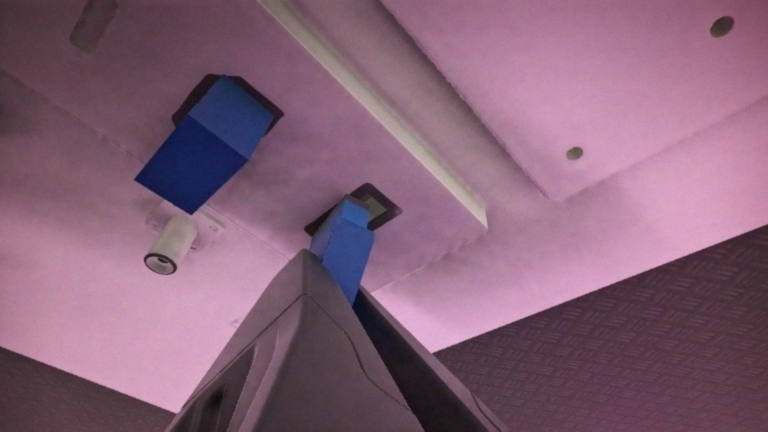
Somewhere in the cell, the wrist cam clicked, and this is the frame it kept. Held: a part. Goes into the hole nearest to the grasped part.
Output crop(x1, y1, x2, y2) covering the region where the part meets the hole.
crop(260, 160, 400, 300)
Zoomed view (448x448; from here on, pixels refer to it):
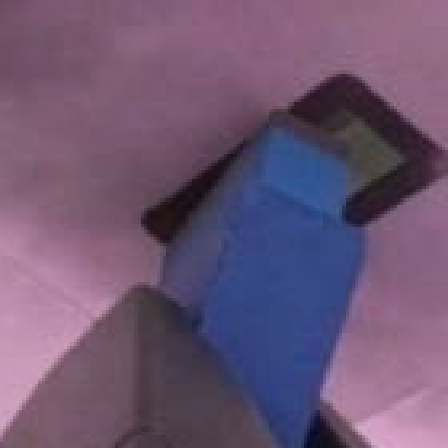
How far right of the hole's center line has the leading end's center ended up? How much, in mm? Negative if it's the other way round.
-2.6
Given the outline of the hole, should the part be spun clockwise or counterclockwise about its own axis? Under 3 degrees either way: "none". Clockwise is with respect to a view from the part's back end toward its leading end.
Clockwise
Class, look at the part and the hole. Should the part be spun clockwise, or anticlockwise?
clockwise
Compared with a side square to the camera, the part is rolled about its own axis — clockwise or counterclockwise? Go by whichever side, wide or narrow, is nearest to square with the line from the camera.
Clockwise
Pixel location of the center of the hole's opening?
(290, 195)
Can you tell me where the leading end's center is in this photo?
(255, 199)
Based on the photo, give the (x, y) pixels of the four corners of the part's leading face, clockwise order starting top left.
(275, 105), (352, 145), (237, 281), (166, 248)
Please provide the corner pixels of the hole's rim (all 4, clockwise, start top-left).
(174, 224), (345, 105), (413, 164), (242, 274)
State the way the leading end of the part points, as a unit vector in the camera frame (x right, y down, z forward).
[0.06, -0.68, 0.73]
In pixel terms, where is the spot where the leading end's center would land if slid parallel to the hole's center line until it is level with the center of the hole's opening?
(258, 186)
